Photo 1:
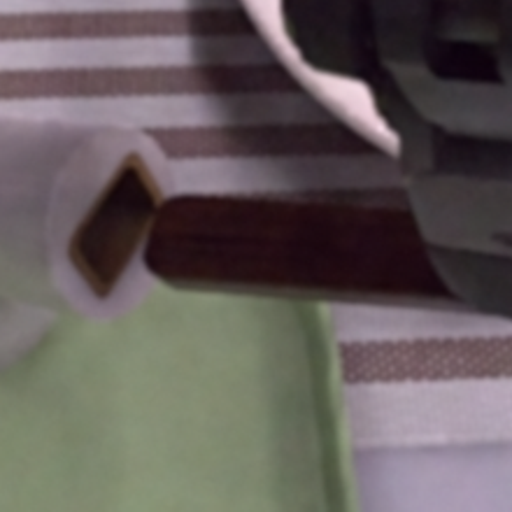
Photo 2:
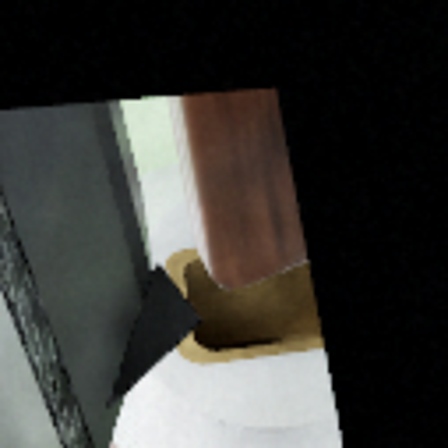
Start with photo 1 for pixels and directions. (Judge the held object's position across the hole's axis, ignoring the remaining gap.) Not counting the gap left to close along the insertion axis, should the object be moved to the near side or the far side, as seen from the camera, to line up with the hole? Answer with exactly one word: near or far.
near
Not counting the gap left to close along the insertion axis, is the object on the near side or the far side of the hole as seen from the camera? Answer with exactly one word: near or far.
far
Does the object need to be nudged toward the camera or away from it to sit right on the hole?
Toward it
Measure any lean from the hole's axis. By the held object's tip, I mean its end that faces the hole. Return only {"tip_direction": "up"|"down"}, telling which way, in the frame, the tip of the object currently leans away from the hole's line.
{"tip_direction": "down"}
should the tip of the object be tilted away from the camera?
yes
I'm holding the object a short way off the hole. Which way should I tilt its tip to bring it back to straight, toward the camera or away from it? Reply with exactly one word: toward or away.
away
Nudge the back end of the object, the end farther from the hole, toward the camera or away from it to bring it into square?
Toward the camera
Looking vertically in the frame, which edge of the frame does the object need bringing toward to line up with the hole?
The top edge
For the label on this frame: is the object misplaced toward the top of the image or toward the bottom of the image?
Bottom
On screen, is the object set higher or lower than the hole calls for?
lower
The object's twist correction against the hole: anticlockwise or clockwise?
The twist correction is clockwise.
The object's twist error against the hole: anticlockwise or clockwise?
The twist error is anticlockwise.
